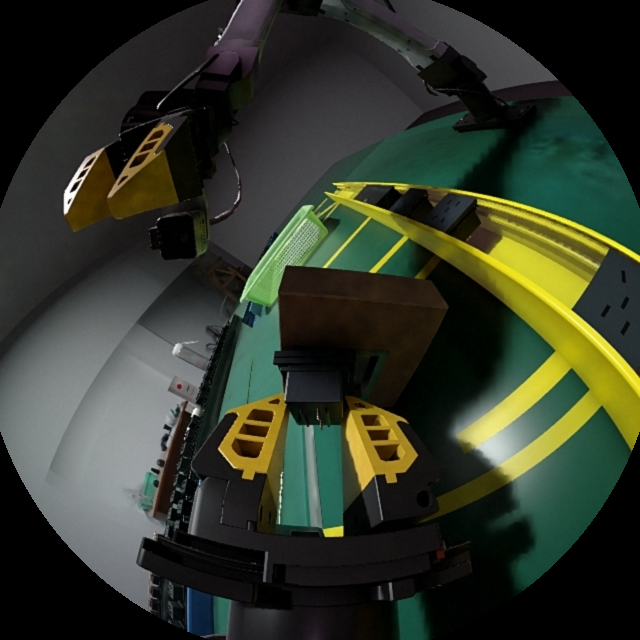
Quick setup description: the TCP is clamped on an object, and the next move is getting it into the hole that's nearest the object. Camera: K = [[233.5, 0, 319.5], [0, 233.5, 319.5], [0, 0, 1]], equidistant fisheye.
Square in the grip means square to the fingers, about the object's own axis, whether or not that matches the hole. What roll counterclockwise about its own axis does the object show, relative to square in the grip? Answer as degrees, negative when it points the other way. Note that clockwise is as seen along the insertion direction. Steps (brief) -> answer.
Across its leading end, its midline runs from [283, 371] to [354, 370]
Square in the fingers, that would run from [282, 368] to [353, 373]
So it's rolled about 10° counterclockwise
Answer: +10

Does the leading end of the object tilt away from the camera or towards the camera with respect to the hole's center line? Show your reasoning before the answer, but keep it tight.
If it were straight, the object would be seen about 53° from end-on
It's seen about 60° from end-on
Its back end leans 60 - 53 = 7° away from the camera, so its leading end points towards the camera
Answer: Towards

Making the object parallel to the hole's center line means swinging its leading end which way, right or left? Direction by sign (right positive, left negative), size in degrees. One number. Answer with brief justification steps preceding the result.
Leading end at [318, 371]
30 mm back along its center line: [316, 419]
If it were straight, that would be at [317, 416]
The difference has a component of 1.2 px left
At about 1.9 px/mm, that's 1.2 / 1.9 = 0.6 mm
Its back end leans asin(0.6 / 30) = 1° that way, so its leading end points right
Answer: -1

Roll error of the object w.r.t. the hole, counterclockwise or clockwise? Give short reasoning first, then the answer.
Across its leading end, its midline runs from [283, 371] to [354, 370]
Matched to the hole, that would run from [282, 368] to [353, 373]
So it's rolled about 10° counterclockwise
Answer: Counterclockwise

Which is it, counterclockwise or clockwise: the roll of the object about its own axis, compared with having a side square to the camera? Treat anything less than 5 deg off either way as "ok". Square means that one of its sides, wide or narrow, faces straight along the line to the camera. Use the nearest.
Counterclockwise

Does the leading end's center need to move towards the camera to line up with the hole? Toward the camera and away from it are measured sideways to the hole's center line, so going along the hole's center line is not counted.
No

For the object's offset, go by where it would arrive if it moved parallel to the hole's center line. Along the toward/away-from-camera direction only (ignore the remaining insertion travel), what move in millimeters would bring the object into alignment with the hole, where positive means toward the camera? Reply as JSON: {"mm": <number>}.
{"mm": -12.8}
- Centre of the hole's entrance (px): [336, 378]
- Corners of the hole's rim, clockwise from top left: [302, 351], [379, 356], [362, 397], [300, 395]
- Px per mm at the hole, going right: 1.5
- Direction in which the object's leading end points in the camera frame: [0.03, -0.73, 0.68]
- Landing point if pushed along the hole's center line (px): [318, 366]
